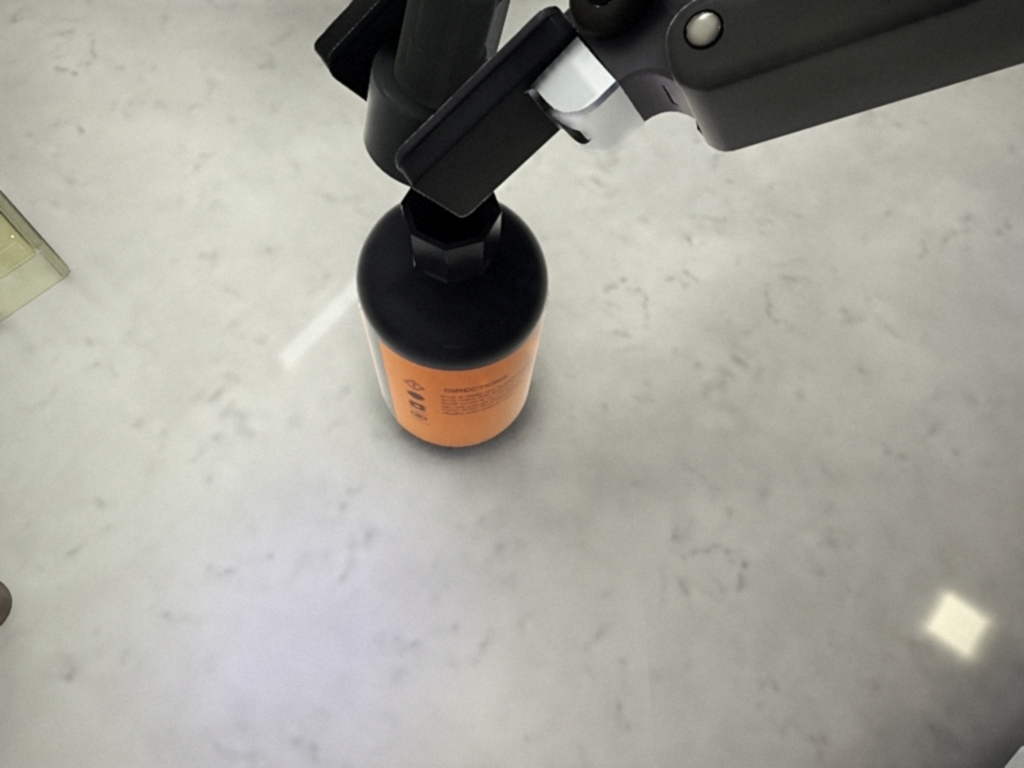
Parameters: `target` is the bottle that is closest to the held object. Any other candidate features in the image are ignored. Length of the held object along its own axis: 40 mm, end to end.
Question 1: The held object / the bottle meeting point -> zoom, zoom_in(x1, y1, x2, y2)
zoom_in(230, 0, 600, 370)
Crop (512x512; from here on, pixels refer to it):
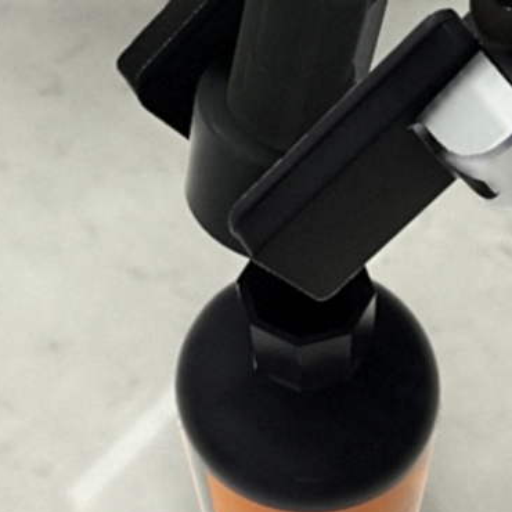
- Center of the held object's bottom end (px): [270, 202]
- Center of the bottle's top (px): [305, 285]
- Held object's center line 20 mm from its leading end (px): [296, 91]
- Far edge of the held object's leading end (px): [264, 141]
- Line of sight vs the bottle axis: 33.5°
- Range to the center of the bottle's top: 16.7 cm
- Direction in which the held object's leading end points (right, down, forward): [-0.26, 0.49, 0.83]
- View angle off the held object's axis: 47.5°
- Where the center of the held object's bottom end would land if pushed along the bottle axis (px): [272, 220]
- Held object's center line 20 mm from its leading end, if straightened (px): [262, 105]
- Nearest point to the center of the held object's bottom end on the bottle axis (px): [305, 268]

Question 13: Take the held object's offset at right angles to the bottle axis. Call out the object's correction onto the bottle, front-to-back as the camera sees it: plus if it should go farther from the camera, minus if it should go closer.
-11.8 mm

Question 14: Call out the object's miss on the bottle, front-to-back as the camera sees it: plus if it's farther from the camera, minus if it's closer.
+11.8 mm

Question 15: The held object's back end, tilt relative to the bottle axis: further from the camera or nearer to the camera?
Further

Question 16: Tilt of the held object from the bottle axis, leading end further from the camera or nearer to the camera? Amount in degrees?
8.5° nearer

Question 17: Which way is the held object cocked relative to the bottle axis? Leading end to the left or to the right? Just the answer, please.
Left
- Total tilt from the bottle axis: 15.8°
